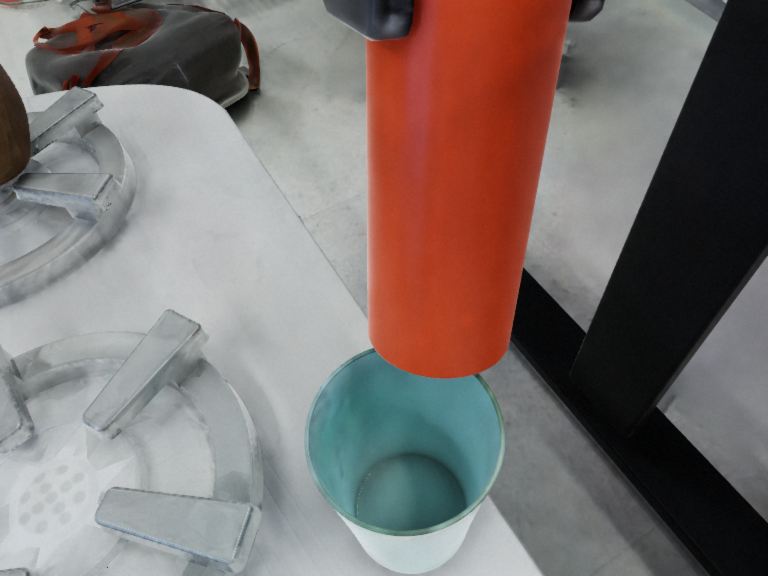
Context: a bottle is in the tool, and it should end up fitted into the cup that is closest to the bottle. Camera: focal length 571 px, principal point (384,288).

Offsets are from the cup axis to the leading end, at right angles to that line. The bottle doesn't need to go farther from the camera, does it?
No, it doesn't.

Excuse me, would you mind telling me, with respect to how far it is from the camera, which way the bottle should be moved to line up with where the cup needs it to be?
Nearer the camera

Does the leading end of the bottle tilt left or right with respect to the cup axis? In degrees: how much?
4° left

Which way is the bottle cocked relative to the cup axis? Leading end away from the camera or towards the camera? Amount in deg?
20° towards

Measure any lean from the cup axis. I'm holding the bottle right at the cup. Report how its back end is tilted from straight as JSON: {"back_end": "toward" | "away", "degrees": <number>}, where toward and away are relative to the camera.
{"back_end": "away", "degrees": 20}

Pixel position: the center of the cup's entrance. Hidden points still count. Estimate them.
(403,429)

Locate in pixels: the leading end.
(437,332)

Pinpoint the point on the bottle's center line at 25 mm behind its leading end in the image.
(445,242)

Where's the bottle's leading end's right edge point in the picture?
(508,335)

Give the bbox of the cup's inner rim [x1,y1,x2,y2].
[309, 346, 500, 530]

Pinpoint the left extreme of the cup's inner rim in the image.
(308,429)

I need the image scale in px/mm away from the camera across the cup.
4.0

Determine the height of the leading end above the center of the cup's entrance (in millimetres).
9.5

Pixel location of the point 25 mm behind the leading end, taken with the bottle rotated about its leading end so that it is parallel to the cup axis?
(439,268)

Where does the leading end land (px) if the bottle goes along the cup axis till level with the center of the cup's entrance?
(437,352)

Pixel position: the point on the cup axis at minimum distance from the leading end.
(402,412)
